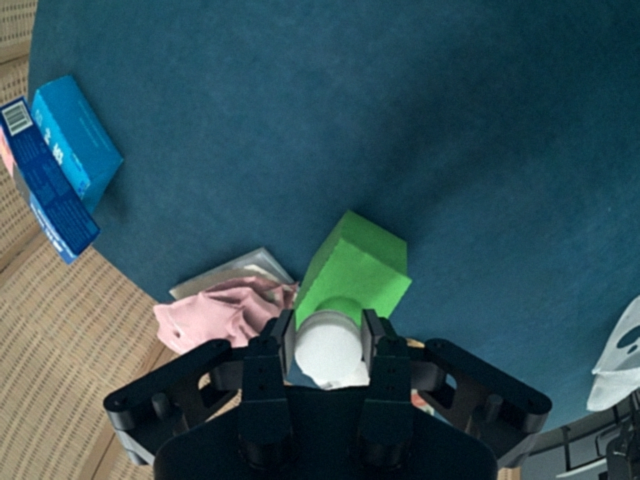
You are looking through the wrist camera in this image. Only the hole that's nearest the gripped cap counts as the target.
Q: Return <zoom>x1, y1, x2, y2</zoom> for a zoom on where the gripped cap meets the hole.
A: <zoom>250, 250, 390, 390</zoom>
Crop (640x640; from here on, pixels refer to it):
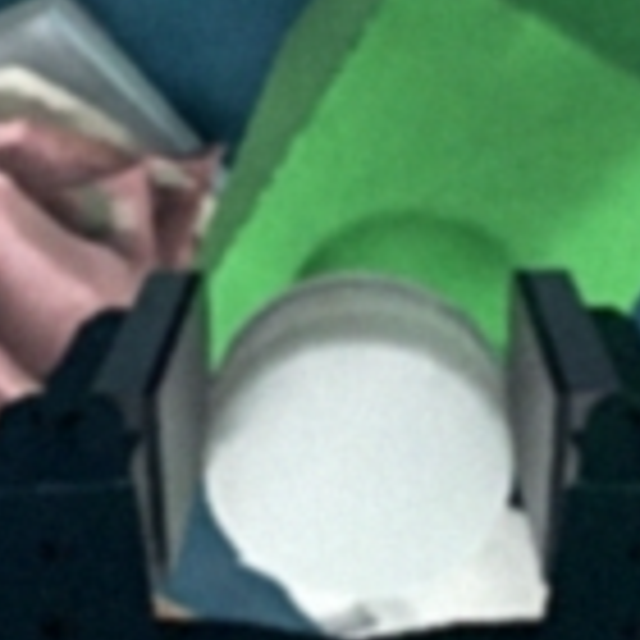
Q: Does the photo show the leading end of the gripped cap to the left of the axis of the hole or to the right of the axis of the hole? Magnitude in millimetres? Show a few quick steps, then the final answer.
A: Leading end at (359, 407), hole at (409, 329)
Gap along the axis ≈ 31.4 mm
Pushed straight in, it lands at (359, 317)
Its miss has a component of 49.9 px left
Scale that way ≈ 6.62 px/mm
Offset = 49.9 / 6.62 = 7.5 mm
Answer: 7.5 mm left
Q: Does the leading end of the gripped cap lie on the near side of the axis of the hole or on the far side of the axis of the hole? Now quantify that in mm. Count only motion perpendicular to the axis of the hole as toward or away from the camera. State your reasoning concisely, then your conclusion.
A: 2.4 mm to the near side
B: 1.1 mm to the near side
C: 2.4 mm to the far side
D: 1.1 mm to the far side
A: Leading end at (359, 407), hole at (409, 329)
Gap along the axis ≈ 31.4 mm
Pushed straight in, it lands at (359, 317)
Its miss has a component of 14.7 px to the near side
Scale that way ≈ 6.04 px/mm
Offset = 14.7 / 6.04 = 2.4 mm
Answer: A
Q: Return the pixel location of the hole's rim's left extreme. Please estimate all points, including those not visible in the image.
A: (279, 335)
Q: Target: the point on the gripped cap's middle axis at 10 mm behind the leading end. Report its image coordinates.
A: (358, 442)
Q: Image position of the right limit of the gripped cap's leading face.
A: (507, 398)
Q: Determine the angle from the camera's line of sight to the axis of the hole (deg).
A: 23
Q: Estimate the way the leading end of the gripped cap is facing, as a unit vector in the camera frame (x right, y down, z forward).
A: [0.03, -0.09, 1.00]
